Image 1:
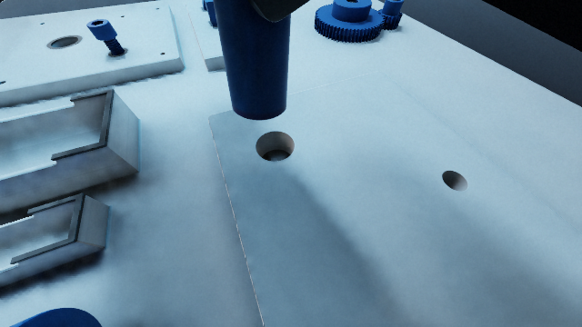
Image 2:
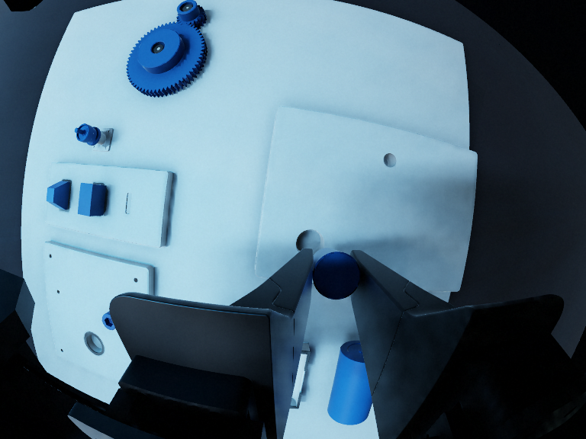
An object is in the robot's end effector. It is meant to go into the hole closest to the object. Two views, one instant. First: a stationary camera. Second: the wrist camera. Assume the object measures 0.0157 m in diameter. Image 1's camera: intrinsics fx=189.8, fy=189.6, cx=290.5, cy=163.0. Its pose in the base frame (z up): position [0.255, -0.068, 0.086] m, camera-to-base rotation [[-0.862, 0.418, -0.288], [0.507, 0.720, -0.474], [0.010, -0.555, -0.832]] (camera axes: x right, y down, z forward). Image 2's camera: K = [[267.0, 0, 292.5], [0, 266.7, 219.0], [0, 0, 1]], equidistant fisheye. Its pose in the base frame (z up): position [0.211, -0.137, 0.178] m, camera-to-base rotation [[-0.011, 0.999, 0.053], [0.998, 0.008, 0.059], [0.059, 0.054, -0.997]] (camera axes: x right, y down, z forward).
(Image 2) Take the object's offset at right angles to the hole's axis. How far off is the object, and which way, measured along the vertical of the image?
6.1 mm toward the bottom
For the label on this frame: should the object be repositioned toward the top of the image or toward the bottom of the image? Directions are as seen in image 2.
Top
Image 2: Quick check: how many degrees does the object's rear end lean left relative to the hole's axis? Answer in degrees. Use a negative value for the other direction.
6.8
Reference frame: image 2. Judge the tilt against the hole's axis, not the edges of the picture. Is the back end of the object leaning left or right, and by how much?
Left, 6.8°
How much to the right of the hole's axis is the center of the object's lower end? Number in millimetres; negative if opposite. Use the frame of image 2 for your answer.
5.1
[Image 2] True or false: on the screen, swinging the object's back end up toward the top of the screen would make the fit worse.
True
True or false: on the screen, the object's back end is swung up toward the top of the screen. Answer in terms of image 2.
True
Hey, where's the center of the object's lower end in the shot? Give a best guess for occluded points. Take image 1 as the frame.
(259, 106)
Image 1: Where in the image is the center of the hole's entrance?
(275, 145)
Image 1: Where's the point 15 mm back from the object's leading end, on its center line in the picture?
(256, 49)
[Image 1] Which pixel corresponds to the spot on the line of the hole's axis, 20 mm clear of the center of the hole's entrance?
(271, 109)
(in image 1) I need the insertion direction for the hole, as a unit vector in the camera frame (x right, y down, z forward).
[-0.01, 0.55, 0.83]
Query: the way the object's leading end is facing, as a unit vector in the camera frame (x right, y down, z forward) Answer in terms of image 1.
[-0.06, 0.69, 0.72]
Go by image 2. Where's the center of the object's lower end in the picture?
(326, 263)
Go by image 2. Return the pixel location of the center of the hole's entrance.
(310, 243)
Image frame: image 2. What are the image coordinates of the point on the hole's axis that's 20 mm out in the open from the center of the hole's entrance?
(315, 249)
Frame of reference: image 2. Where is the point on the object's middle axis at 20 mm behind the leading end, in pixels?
(330, 267)
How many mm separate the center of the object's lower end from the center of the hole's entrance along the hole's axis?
27.4 mm
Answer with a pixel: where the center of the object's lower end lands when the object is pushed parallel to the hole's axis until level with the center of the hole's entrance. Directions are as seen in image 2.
(318, 253)
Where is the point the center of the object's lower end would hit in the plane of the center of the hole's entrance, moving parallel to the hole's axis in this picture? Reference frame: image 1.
(268, 159)
